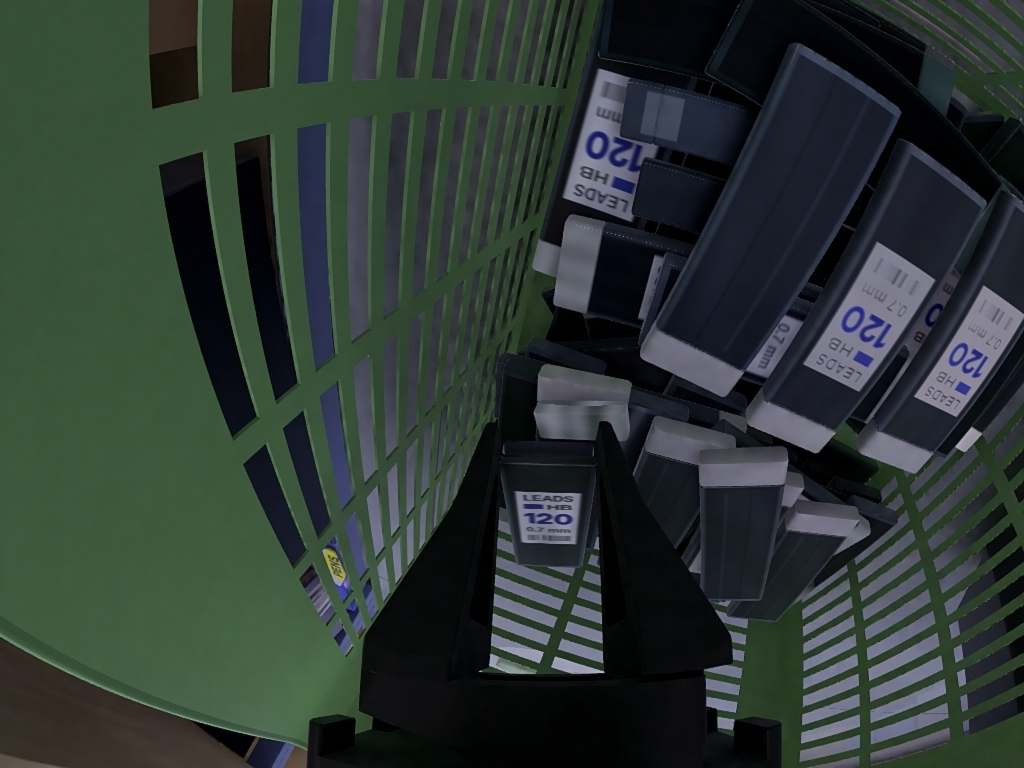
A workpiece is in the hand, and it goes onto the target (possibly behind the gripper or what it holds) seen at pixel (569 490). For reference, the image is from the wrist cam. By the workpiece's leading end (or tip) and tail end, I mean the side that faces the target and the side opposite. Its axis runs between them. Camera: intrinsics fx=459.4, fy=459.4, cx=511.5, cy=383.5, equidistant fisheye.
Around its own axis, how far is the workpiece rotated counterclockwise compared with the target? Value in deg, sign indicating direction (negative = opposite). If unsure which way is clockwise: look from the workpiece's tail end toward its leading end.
+2
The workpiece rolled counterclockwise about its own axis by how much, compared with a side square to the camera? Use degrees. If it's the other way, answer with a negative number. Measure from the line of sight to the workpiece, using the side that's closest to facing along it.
+2
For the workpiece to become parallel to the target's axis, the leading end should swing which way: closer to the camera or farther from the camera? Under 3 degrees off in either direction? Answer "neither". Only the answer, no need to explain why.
Farther
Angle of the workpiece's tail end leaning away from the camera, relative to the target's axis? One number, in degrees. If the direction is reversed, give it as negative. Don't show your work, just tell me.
+5
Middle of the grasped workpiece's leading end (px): [549, 507]
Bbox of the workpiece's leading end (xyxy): [499, 438, 598, 552]
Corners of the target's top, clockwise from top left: [535, 404], [624, 424], [593, 552], [530, 536]
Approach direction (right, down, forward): [0.33, -0.60, 0.73]
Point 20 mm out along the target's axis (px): [556, 529]
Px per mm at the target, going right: 2.4
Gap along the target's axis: 1.2 cm
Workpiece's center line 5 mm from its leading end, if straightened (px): [546, 517]
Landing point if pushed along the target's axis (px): [557, 485]
